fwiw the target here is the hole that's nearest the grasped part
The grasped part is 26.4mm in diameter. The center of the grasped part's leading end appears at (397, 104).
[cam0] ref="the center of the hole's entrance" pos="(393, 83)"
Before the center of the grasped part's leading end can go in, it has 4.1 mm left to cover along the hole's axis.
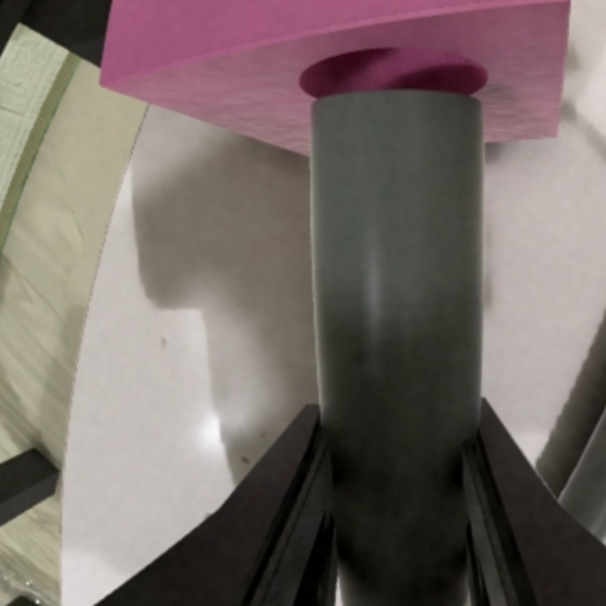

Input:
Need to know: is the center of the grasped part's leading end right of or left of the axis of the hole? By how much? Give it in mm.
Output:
right, 0.5 mm
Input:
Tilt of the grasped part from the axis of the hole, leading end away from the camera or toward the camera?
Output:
toward
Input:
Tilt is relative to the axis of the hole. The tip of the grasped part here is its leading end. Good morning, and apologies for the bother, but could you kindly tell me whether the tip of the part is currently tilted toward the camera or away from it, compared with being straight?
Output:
Toward
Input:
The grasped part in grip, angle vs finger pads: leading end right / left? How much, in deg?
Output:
right, 1.1°
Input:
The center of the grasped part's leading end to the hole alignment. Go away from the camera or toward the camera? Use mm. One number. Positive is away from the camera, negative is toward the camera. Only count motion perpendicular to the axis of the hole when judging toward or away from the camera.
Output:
2.3
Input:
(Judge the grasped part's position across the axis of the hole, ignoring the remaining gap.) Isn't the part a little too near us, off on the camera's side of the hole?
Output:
Yes
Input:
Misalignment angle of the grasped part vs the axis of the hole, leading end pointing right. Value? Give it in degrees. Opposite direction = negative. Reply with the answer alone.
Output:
1.2
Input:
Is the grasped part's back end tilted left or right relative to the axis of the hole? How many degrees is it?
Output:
left, 1.2°
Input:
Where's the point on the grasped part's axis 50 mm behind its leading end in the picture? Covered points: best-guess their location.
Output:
(400, 411)
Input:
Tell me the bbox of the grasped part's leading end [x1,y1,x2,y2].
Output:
[310, 89, 483, 115]
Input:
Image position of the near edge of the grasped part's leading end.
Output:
(396, 88)
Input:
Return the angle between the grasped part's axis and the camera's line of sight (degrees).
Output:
81.5°
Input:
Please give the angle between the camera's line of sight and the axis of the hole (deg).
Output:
71.5°
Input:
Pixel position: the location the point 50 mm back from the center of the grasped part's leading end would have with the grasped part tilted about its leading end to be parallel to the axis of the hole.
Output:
(407, 428)
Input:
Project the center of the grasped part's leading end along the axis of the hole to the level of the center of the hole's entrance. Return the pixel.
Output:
(396, 78)
